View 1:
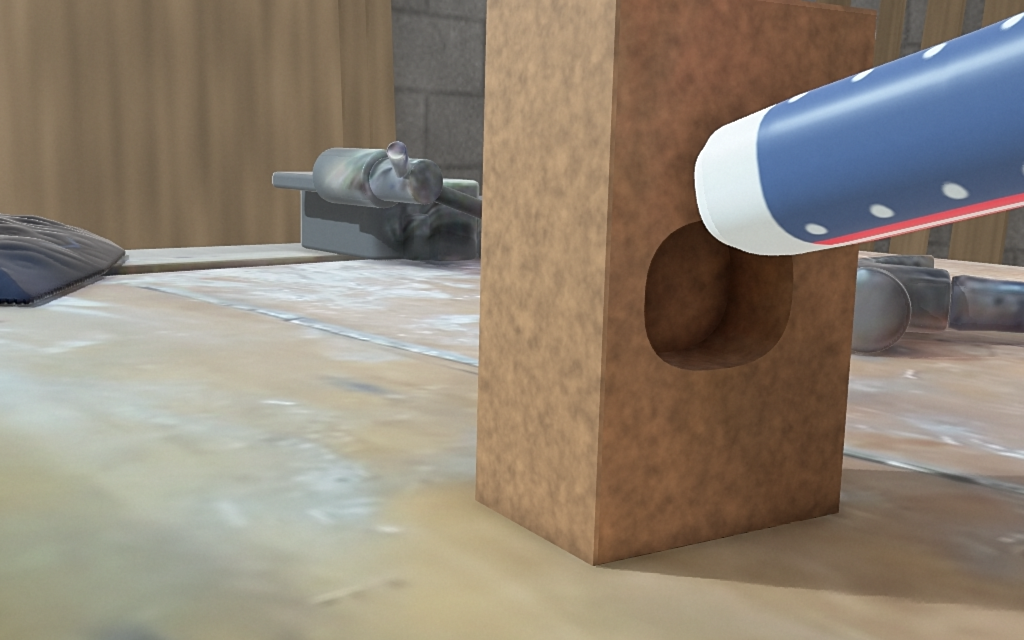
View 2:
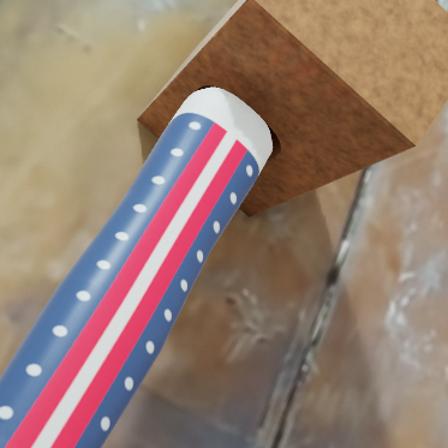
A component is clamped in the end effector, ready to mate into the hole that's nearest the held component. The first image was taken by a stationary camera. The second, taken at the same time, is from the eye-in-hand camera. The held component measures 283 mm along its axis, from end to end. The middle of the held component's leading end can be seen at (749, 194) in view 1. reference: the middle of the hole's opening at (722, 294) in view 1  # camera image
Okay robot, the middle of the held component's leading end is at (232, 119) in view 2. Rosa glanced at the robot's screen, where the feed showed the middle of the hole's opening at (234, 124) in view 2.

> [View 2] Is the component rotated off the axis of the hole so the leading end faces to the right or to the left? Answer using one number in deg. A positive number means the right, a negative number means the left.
-4

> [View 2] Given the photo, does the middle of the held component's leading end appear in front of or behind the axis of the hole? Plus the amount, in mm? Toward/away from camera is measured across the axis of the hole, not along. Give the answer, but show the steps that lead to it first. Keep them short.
View 2: leading end at (232, 119), hole at (234, 124)
View 1: leading end at (749, 194), hole at (722, 294)
Let g be the gap along the axis, d the offset away from view 2's camera, and s the offset to the right in view 2
s ≈ -1.6 mm
In view 2 it looks -1.0 mm out along the axis: 0.86 g + 0.51 d = -1.0
In view 1 it looks -17.0 mm across the axis (down is positive): 0.94 d - 0.33 s = -17.0
Solving: g = 9.9 mm, d = -18.6 mm
=> 18.6 mm in front

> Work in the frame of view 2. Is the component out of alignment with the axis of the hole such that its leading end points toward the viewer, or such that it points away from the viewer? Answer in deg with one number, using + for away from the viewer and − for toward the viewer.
+15
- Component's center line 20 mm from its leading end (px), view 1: (844, 166)
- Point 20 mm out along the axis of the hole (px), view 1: (806, 310)
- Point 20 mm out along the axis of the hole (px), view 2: (201, 167)
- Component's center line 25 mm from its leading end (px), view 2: (199, 171)
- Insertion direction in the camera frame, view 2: [0.60, -0.76, 0.25]
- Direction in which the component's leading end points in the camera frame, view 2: [0.50, -0.71, 0.50]
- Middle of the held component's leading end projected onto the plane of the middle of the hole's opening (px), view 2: (249, 96)
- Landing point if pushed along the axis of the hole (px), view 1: (709, 191)

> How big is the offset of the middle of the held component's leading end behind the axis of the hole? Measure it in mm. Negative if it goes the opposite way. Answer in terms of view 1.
-6.5

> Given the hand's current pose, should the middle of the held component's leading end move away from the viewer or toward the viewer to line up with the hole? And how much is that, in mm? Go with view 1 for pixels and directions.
6.5 mm away
